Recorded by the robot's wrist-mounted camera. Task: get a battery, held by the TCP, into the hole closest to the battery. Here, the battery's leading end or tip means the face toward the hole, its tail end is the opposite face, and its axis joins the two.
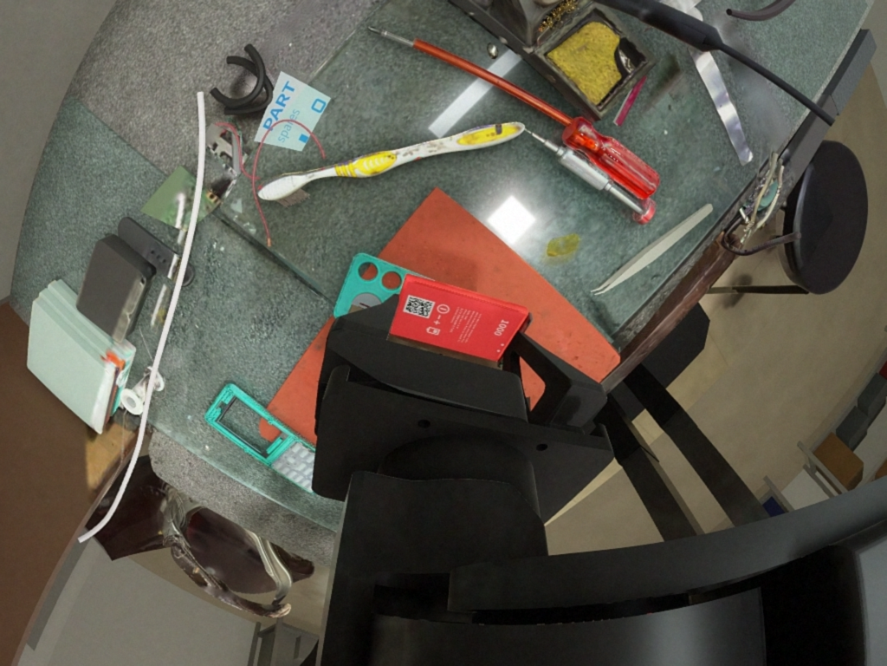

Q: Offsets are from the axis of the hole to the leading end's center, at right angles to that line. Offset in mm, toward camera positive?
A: -8.2 mm
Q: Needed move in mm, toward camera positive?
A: 8.2 mm
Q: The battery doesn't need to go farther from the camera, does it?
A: No, it doesn't.
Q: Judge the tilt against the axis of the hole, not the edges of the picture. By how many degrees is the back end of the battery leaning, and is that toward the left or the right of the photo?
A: 4°, toward the left.
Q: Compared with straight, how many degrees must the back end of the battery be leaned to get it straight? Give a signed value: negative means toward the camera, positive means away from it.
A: +9°
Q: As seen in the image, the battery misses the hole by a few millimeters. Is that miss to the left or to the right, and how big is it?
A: To the right, 6.5 mm
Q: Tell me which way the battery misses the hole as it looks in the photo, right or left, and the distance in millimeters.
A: Right, 6.5 millimeters
